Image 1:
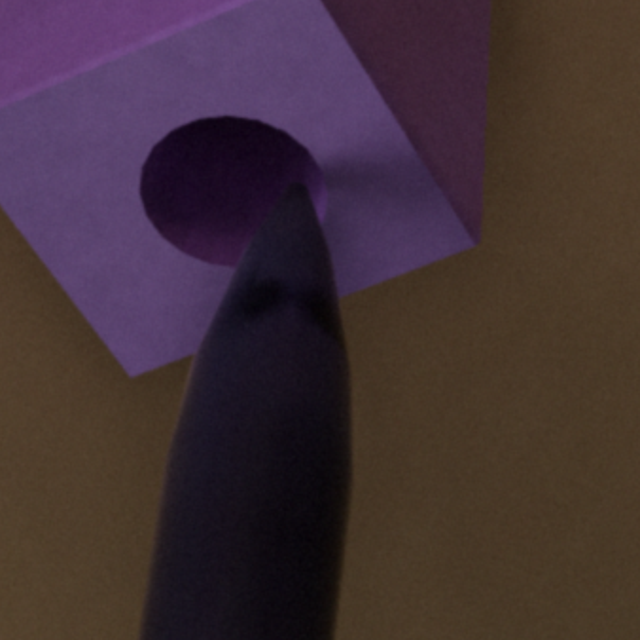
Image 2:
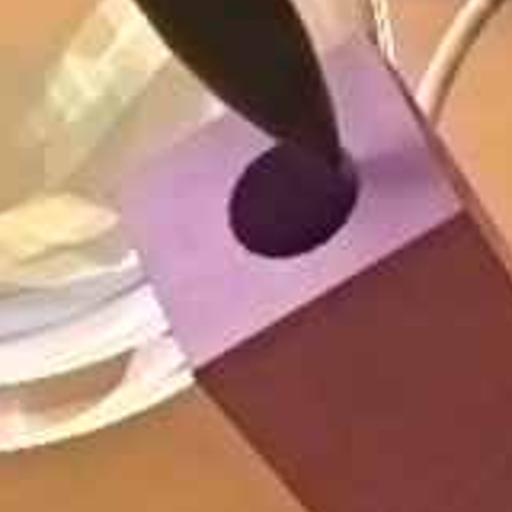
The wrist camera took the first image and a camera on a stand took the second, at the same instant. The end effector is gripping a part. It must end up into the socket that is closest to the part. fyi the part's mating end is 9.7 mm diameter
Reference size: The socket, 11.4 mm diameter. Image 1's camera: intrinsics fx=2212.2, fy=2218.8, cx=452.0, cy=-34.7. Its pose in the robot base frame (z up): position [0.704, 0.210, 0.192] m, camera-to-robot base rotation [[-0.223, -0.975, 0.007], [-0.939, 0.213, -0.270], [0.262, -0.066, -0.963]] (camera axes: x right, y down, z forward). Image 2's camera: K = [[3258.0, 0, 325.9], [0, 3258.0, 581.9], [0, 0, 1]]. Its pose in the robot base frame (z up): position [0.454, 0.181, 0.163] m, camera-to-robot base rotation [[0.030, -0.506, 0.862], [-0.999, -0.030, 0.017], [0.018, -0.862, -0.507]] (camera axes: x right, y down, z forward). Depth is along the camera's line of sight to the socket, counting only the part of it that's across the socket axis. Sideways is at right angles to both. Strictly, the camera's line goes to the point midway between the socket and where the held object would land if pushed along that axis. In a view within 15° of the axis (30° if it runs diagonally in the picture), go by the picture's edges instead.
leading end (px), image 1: [297, 191]
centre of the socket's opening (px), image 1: [233, 193]
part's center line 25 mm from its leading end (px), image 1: [254, 509]
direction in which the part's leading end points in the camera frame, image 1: [0.03, -0.56, 0.83]
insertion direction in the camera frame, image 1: [0.04, -0.52, 0.85]
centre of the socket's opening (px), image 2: [293, 197]
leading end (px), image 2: [334, 162]
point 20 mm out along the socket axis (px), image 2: [191, 57]
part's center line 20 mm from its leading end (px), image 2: [235, 28]
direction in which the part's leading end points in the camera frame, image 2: [0.37, 0.39, 0.84]
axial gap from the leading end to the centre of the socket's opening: 1.7 mm
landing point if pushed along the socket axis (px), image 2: [342, 173]
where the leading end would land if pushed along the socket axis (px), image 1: [299, 174]
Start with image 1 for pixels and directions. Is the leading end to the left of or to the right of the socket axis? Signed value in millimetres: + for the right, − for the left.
3.7
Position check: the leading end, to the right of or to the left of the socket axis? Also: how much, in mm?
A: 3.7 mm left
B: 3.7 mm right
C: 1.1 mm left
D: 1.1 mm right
B
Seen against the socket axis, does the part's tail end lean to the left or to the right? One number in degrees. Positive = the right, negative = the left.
1
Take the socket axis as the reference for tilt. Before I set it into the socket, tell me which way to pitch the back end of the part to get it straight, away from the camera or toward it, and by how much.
Toward the camera by 2°
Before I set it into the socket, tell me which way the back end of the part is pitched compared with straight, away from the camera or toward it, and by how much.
Away from the camera by 2°
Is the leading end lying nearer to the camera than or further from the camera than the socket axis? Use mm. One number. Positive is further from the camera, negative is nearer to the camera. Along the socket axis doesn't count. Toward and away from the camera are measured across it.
-2.3
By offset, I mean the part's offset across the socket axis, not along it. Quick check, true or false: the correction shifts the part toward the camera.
False
